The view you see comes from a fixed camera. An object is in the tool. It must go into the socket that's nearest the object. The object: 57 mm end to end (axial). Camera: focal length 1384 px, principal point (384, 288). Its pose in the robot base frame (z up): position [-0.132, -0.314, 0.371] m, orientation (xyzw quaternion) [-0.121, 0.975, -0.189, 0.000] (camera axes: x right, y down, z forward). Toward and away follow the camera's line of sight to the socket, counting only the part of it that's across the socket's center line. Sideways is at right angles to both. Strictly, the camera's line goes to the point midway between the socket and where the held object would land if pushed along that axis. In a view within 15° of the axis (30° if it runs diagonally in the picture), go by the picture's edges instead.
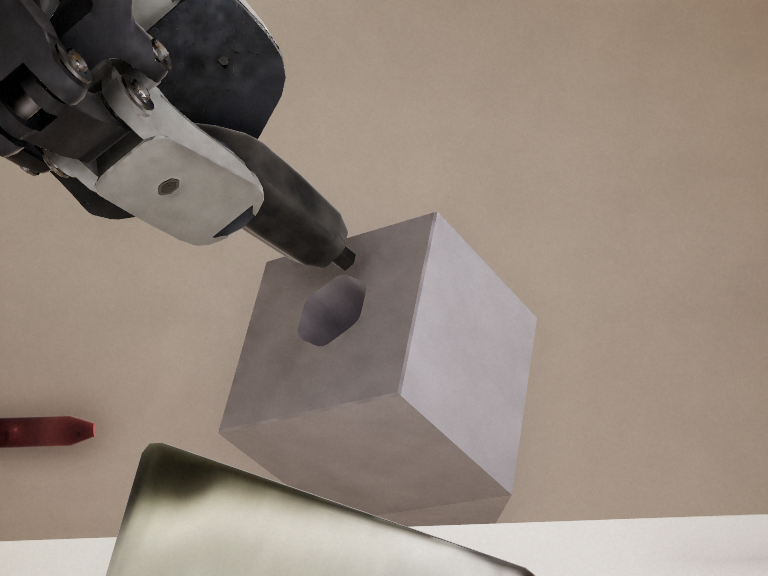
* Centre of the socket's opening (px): (331, 309)
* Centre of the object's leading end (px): (347, 261)
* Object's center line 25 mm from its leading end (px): (277, 206)
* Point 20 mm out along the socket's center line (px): (281, 263)
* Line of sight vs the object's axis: 56 deg
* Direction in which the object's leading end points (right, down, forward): [0.64, 0.50, 0.58]
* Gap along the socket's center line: 2.7 mm
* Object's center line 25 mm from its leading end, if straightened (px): (285, 201)
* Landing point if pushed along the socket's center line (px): (353, 267)
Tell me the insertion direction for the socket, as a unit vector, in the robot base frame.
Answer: [-0.66, 0.14, -0.74]
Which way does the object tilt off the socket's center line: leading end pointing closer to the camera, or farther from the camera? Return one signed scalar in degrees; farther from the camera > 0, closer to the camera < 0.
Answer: -2
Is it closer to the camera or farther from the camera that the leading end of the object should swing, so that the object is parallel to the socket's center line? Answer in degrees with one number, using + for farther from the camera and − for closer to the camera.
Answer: 2
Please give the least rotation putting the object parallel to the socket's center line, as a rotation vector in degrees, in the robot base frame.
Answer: [2, -4, -2]
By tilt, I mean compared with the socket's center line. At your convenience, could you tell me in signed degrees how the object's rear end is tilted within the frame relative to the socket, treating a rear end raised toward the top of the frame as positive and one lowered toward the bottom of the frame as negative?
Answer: -5°
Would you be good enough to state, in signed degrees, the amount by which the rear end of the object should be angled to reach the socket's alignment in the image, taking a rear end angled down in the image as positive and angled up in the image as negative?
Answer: -5°
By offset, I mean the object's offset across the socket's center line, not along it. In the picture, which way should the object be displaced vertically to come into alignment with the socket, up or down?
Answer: Down
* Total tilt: 5 deg
